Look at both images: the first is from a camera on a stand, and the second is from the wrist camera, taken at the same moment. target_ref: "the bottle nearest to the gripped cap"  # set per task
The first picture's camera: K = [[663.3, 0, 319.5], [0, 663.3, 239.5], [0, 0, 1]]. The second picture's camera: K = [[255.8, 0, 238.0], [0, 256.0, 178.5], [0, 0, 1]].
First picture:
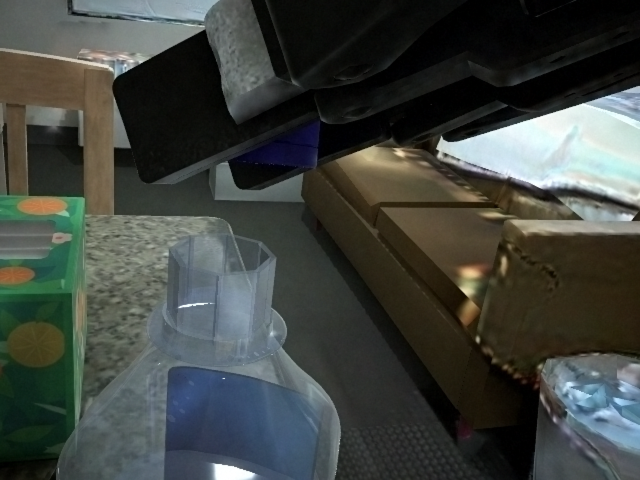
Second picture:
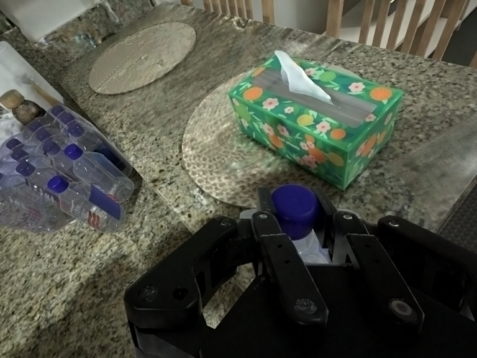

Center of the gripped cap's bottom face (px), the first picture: (245, 162)
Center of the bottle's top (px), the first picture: (223, 252)
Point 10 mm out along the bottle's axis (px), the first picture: (226, 211)
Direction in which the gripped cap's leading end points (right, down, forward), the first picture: [-0.09, 0.99, 0.10]
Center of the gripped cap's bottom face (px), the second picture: (290, 220)
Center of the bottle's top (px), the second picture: (294, 227)
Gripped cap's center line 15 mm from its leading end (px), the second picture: (293, 205)
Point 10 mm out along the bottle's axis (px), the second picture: (293, 221)
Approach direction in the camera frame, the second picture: [0.26, 0.55, 0.79]
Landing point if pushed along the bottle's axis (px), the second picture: (293, 234)
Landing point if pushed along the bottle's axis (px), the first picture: (237, 261)

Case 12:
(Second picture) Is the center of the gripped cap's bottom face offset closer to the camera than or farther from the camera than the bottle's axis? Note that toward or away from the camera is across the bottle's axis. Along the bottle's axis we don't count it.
Closer

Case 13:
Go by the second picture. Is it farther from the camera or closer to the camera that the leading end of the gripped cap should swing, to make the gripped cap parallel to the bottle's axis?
Farther
